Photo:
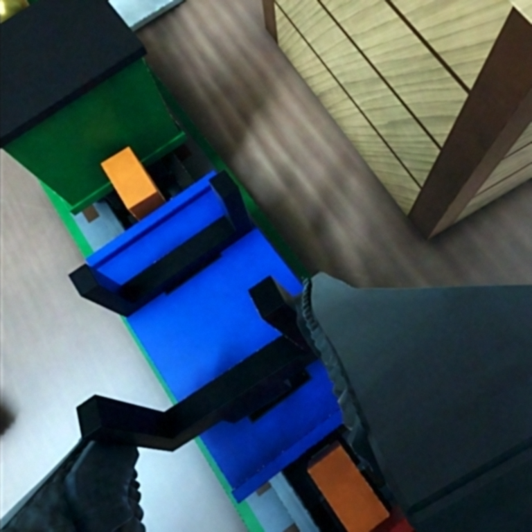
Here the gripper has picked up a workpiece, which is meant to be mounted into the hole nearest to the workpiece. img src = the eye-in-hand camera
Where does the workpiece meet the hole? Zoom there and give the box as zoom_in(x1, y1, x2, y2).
zoom_in(160, 260, 360, 460)
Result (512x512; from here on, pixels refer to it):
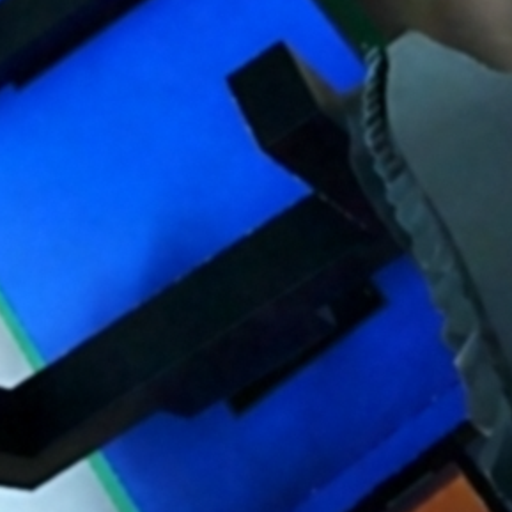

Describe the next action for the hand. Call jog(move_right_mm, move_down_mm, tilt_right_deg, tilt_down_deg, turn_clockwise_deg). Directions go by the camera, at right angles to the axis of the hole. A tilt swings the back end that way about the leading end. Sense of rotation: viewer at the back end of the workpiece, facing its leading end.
jog(1.8, -3.3, 20, 9, -7)

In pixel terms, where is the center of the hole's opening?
(286, 321)

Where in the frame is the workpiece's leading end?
(257, 345)

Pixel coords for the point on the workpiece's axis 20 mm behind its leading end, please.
(170, 309)

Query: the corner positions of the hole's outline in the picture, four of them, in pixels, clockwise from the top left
(194, 341), (332, 238), (378, 301), (238, 407)

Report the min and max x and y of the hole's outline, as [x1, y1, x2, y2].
[194, 238, 378, 407]

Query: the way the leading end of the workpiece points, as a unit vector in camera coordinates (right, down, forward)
[0.42, 0.41, 0.81]

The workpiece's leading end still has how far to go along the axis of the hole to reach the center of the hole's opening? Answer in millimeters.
Can't tell exactly when looking along the axis: about 14 to 31 mm. A side view would settle it.

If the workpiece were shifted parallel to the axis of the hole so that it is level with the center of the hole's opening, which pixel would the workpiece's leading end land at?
(271, 348)

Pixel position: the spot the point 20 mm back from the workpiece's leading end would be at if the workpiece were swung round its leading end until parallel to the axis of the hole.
(235, 341)
